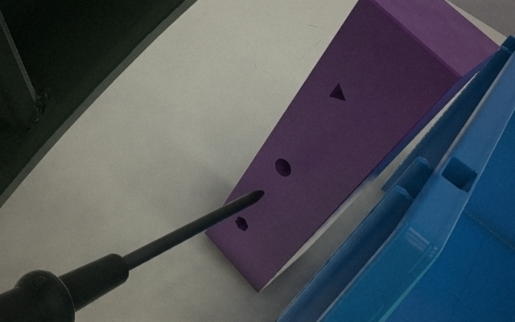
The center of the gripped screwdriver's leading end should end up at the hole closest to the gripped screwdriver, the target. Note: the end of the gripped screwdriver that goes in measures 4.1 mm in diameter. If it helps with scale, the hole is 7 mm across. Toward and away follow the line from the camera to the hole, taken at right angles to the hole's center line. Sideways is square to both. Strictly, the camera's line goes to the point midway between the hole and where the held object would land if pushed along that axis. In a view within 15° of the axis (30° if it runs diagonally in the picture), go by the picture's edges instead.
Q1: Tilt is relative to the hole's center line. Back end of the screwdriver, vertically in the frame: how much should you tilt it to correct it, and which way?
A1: 4°, down

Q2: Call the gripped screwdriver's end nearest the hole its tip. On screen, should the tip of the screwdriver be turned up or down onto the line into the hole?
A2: up

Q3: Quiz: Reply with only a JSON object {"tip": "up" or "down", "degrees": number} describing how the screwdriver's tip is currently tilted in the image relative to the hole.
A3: {"tip": "down", "degrees": 4}

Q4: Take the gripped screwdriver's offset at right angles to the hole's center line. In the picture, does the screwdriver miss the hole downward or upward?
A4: It misses downward in the picture.

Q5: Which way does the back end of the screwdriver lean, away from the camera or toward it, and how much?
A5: Toward the camera, 7 degrees.

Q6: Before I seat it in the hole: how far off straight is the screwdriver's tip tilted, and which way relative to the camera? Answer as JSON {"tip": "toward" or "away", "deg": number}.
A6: {"tip": "away", "deg": 7}

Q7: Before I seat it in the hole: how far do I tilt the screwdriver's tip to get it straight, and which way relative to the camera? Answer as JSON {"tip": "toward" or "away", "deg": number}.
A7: {"tip": "toward", "deg": 7}

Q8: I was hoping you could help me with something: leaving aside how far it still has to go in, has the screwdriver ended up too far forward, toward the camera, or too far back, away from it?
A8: back

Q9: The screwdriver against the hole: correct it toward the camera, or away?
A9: toward the camera
